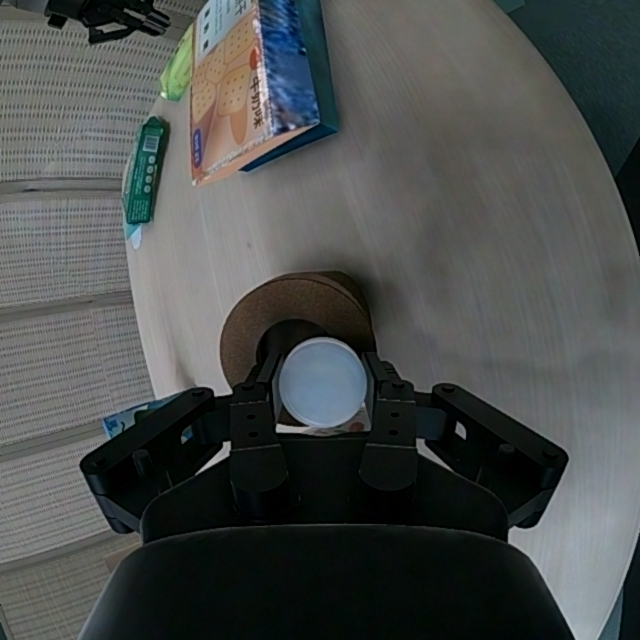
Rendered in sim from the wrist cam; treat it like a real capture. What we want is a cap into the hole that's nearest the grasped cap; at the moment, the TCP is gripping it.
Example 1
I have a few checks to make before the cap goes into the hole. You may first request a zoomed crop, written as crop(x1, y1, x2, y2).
crop(160, 220, 400, 460)
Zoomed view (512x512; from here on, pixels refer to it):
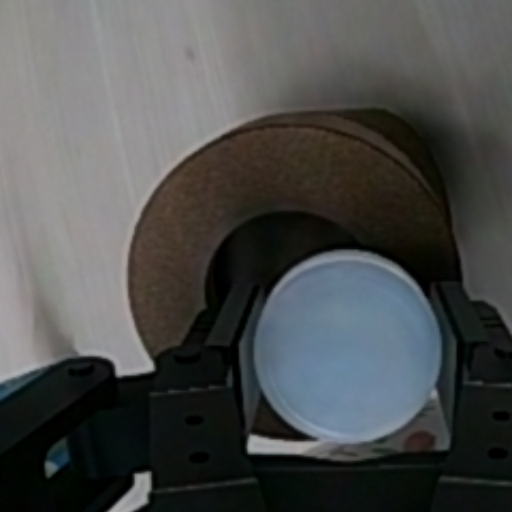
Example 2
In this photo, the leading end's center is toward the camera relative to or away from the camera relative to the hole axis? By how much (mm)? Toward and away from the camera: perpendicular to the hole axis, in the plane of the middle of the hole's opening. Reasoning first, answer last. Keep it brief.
Leading end at [347, 336], hole at [291, 296]
Gap along the axis ≈ 8.9 mm
Pushed straight in, it lands at [347, 322]
Its miss has a component of 17.4 px away from the camera
Scale that way ≈ 3.76 px/mm
Offset = 17.4 / 3.76 = 4.6 mm
Answer: 4.6 mm away
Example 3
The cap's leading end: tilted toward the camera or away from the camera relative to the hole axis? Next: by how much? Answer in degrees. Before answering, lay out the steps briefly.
If it were straight, the cap would be seen about 24° from end-on
It's seen about 12° from end-on
Its back end leans 24 - 12 = 12° toward the camera, so its leading end points away from the camera
Answer: 12° away
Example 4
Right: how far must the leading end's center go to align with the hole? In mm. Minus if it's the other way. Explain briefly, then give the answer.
Leading end at [347, 336], hole at [291, 296]
Gap along the axis ≈ 8.9 mm
Pushed straight in, it lands at [347, 322]
Its miss has a component of 59.6 px right
Scale that way ≈ 4.06 px/mm
Offset = 59.6 / 4.06 = 14.7 mm
Answer: -14.7
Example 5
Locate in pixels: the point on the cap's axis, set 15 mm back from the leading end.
[347, 351]
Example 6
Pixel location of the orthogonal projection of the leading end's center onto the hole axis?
[287, 309]
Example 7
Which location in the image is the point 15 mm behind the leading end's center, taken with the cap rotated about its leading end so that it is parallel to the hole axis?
[346, 364]
